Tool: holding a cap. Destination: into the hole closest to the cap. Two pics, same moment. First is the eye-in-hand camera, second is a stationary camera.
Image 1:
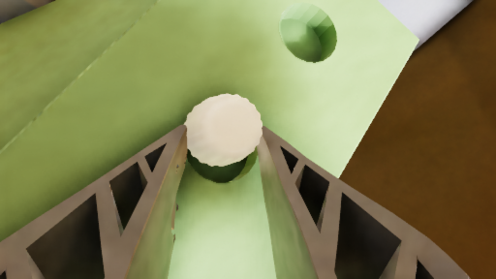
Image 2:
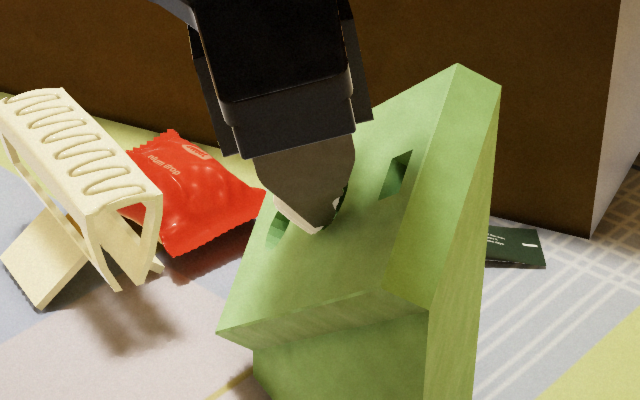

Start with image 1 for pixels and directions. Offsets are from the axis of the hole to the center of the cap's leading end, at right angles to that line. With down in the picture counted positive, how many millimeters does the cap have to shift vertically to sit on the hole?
3 mm

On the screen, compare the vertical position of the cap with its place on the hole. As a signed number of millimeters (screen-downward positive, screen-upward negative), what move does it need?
+3 mm

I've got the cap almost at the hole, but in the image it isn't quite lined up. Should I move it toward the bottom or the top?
bottom

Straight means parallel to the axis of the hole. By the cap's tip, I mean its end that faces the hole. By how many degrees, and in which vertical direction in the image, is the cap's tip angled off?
6° up

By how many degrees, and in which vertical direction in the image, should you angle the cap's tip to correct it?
6° down

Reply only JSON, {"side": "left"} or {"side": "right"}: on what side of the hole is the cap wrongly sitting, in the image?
{"side": "left"}

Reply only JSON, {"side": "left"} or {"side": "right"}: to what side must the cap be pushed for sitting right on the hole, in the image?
{"side": "right"}
